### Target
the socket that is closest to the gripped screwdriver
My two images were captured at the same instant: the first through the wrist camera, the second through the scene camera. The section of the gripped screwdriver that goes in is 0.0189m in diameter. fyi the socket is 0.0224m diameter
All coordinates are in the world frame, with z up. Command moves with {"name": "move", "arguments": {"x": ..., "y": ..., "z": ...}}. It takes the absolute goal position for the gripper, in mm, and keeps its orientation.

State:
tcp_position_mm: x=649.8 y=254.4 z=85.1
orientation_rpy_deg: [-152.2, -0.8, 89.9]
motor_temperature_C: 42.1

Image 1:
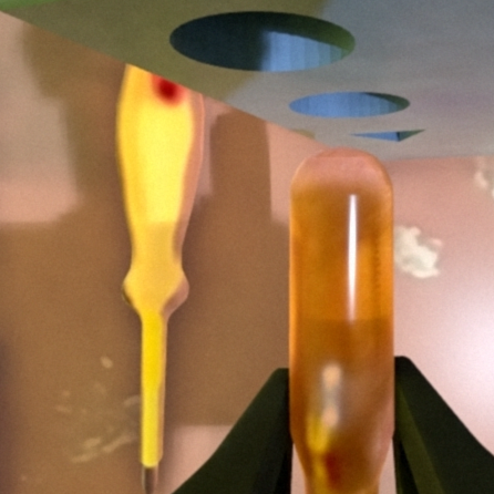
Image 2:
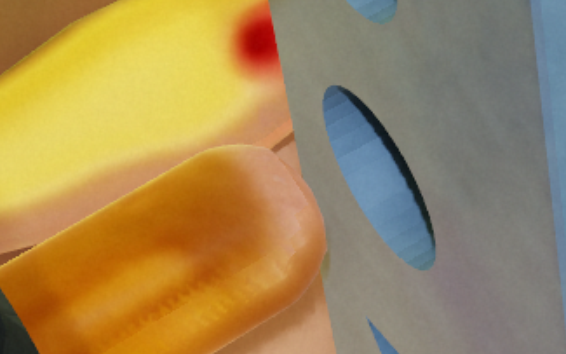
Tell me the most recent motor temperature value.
42.1 C
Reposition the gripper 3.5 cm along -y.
{"name": "move", "arguments": {"x": 649.8, "y": 219.4, "z": 85.1}}
